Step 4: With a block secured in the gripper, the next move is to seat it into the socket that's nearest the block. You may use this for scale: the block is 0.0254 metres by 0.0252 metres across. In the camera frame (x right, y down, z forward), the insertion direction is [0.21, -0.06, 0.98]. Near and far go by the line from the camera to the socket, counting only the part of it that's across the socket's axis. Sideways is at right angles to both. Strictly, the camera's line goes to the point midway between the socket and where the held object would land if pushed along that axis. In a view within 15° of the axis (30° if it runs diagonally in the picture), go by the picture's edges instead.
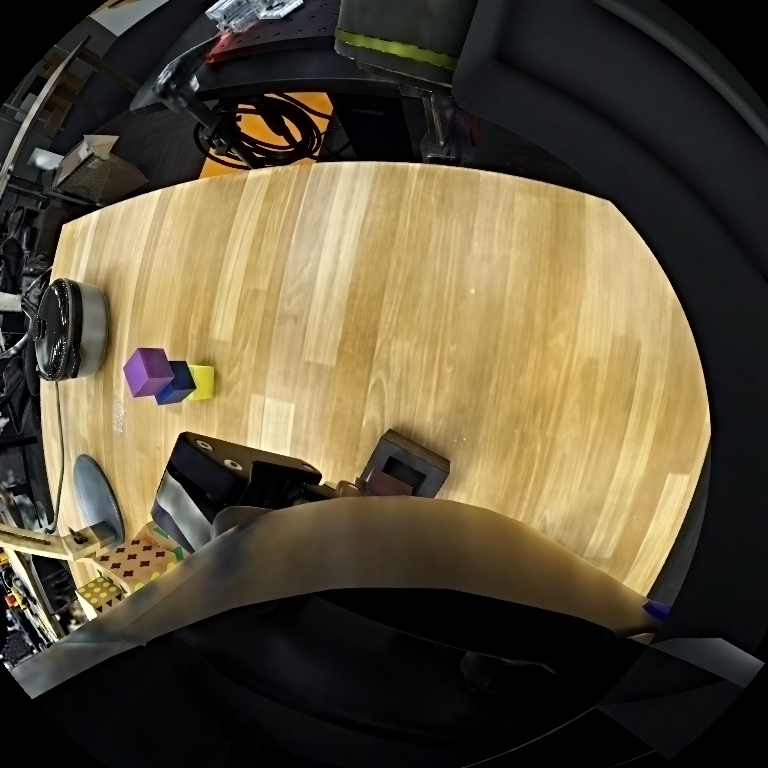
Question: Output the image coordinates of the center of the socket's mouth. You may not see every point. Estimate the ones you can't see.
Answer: (398, 482)
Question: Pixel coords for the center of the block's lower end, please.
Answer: (383, 493)
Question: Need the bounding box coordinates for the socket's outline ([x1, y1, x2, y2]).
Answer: [370, 455, 427, 509]
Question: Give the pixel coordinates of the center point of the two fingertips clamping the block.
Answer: (380, 508)
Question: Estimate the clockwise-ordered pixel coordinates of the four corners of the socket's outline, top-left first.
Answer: (389, 455), (427, 476), (407, 509), (370, 489)
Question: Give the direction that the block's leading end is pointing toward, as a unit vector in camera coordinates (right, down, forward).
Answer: [0.14, -0.19, 0.97]
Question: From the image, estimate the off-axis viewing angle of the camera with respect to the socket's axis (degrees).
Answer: 23 degrees
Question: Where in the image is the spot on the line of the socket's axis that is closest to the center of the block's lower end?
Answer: (394, 490)
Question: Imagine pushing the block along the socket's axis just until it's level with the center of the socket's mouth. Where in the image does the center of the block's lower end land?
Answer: (387, 485)
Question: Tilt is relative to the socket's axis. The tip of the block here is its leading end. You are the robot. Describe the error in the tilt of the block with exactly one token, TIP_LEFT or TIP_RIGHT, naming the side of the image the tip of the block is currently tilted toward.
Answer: TIP_LEFT
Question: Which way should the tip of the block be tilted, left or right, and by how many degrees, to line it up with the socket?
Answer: Right, 7 degrees
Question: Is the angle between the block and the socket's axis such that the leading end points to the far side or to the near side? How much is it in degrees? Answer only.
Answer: Near side, 5 degrees
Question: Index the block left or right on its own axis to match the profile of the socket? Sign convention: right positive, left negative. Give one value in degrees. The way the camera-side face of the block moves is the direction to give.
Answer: -2
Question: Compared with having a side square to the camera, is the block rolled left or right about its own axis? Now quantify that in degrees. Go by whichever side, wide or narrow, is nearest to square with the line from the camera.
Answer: Right, 14 degrees
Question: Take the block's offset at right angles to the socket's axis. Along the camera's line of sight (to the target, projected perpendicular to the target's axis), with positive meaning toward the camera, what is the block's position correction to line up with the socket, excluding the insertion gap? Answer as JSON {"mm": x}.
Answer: {"mm": 5}
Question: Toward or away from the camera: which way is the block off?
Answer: Away from the camera
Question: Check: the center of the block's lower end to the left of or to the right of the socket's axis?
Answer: Left
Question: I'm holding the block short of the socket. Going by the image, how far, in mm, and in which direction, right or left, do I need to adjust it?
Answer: 5 mm, right
